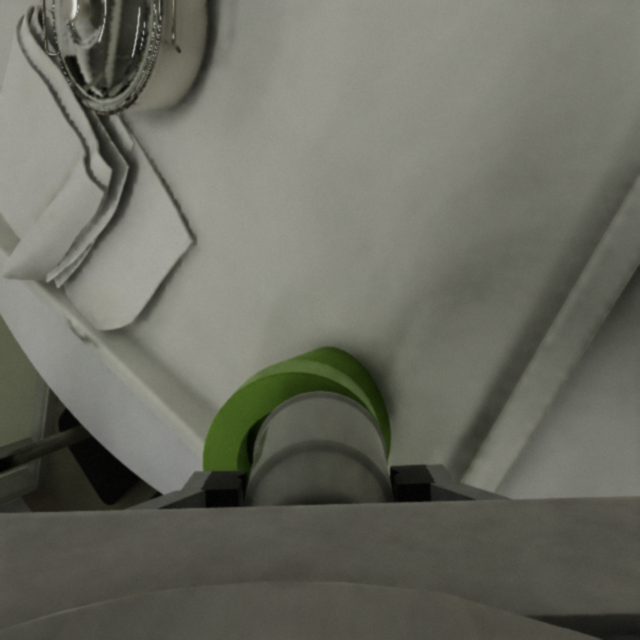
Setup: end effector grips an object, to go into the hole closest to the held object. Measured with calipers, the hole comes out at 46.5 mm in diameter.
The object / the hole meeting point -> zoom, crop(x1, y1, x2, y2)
crop(140, 290, 490, 640)
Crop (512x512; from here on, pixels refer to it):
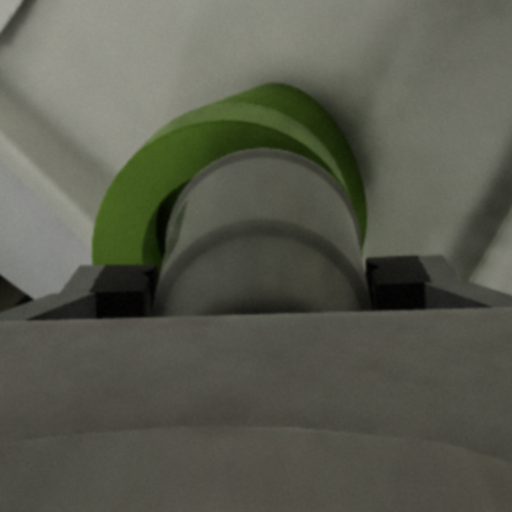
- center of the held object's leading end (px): [263, 243]
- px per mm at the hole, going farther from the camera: 3.6
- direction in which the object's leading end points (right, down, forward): [0.01, -0.05, 1.00]
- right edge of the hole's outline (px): [310, 267]
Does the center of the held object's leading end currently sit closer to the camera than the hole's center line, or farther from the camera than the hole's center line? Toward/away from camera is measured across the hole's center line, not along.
closer
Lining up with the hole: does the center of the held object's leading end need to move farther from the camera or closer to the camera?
farther
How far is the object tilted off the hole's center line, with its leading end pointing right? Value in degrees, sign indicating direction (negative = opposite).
-0.8
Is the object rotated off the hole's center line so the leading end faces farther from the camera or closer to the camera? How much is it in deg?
0.6° farther
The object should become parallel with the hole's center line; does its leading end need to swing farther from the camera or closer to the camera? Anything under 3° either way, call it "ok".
ok
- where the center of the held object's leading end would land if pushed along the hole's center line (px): [265, 210]
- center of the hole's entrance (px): [226, 255]
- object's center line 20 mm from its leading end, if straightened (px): [261, 273]
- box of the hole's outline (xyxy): [142, 171, 311, 337]
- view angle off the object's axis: 17.1°
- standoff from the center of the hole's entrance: 29.5 mm
